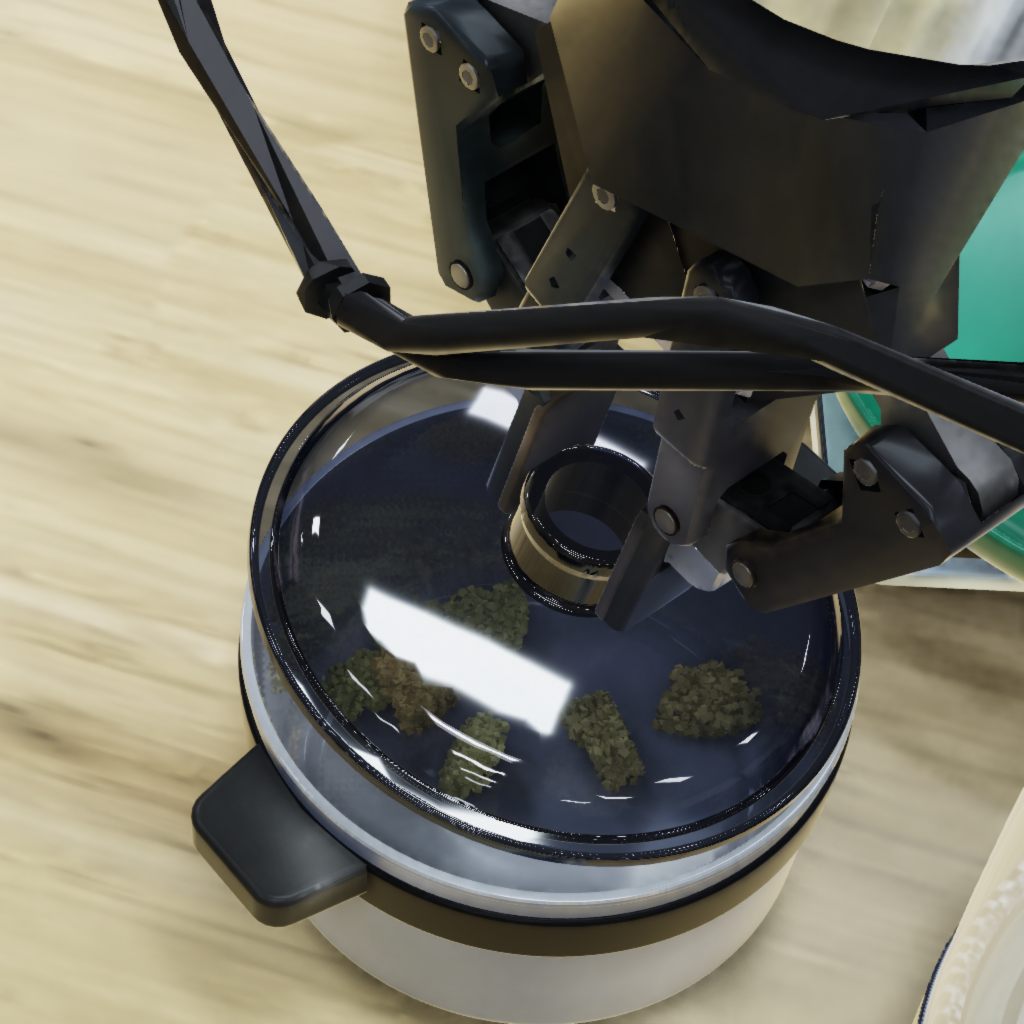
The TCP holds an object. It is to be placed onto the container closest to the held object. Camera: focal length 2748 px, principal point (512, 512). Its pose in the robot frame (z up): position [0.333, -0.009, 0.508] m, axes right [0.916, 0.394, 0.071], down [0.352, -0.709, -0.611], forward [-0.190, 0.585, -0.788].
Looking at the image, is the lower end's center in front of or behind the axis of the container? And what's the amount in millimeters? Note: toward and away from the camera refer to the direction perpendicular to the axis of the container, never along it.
Behind, 0.8 mm

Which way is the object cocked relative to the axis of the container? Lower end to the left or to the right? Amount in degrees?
Left, 10 degrees

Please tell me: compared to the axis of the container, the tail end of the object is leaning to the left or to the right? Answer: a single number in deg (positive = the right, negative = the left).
10

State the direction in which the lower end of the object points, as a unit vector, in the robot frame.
[-0.17, -0.07, -0.98]

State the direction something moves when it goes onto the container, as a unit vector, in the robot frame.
[0.00, 0.00, -1.00]

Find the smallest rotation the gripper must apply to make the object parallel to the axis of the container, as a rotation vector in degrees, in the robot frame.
[4, -10, 0]

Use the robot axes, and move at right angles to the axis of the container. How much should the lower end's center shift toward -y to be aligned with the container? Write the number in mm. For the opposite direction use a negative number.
0.9
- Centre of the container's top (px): (552, 630)
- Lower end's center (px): (559, 588)
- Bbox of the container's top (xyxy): [239, 394, 859, 902]
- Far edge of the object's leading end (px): (591, 356)
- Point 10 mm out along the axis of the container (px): (556, 601)
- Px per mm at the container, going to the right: 5.0
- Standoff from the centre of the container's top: 13.3 mm
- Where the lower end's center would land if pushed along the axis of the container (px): (553, 627)
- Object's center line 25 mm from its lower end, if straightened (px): (570, 510)
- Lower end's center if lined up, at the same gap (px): (557, 591)
